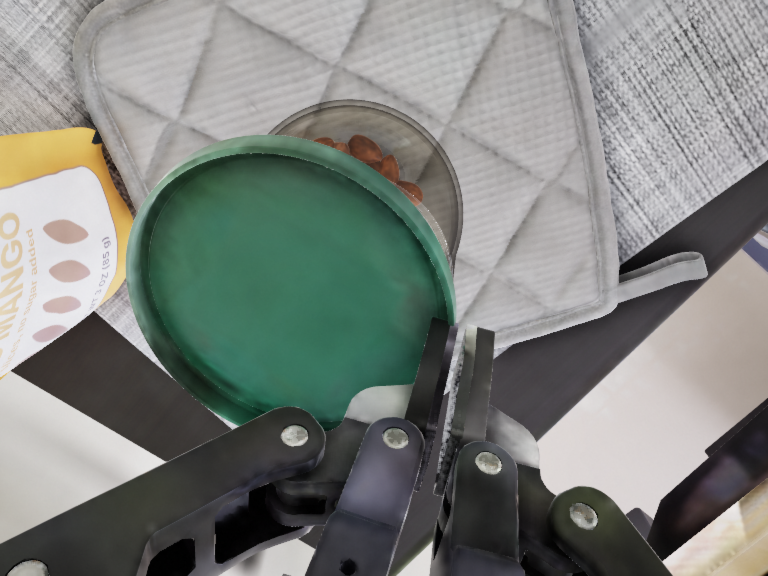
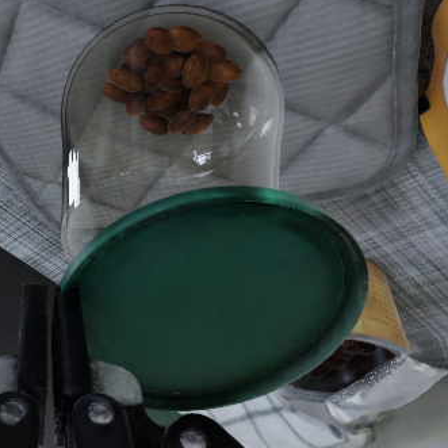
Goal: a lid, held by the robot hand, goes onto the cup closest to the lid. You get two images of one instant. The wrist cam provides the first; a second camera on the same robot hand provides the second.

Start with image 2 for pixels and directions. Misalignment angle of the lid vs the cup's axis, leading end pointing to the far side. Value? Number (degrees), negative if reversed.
8
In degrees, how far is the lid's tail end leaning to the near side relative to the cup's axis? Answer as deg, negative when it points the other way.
8
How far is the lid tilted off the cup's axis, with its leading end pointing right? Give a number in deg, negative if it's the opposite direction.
-13
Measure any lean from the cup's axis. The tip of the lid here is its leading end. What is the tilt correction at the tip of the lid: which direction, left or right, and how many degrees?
Right, 13°
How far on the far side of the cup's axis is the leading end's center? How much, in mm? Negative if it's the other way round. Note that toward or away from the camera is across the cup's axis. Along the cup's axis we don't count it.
3.6
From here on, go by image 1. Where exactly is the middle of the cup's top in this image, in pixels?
[338, 282]
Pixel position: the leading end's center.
[290, 301]
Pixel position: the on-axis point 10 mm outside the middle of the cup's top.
[335, 295]
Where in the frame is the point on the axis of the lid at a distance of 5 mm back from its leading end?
[284, 311]
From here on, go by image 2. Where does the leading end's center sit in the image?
[200, 309]
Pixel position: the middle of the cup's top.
[163, 246]
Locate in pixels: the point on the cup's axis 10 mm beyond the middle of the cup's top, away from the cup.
[162, 271]
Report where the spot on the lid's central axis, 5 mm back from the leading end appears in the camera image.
[204, 322]
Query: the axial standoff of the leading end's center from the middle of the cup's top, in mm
21.2
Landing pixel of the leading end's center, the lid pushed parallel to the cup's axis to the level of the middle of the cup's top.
[198, 254]
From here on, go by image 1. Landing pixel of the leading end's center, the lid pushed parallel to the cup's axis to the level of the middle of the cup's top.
[300, 273]
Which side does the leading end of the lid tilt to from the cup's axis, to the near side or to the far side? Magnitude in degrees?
12 degrees to the near side
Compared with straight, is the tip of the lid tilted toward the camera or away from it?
The tip is tilted 12° toward the camera.
